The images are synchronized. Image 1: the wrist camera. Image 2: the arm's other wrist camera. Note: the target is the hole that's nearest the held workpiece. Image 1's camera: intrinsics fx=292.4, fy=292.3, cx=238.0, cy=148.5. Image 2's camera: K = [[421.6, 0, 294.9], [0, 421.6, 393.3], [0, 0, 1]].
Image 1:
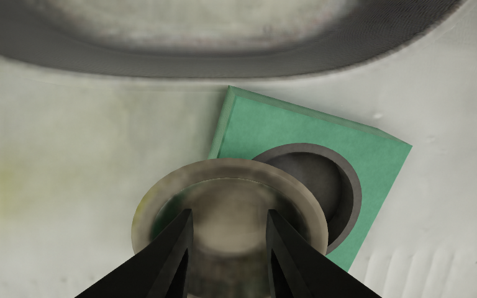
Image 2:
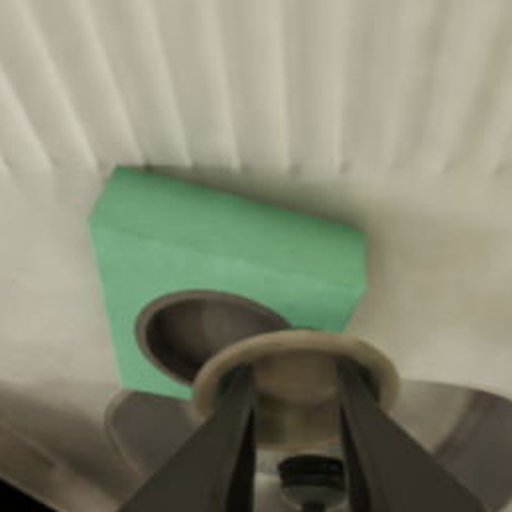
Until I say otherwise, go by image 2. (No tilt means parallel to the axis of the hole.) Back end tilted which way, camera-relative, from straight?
Toward the camera.
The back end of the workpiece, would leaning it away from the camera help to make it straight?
Yes
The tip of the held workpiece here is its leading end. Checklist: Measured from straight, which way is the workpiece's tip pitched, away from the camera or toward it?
The tip is pitched 5° away from the camera.
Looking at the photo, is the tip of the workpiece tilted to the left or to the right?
To the left.
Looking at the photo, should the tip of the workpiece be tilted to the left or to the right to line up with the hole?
To the right.
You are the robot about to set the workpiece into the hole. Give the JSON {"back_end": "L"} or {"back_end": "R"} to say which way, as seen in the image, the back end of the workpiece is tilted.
{"back_end": "R"}
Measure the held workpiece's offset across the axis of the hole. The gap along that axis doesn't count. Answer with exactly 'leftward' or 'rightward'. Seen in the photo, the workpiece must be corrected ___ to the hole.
leftward
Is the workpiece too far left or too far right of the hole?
right
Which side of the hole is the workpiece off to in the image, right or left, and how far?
Right, 27.0 mm
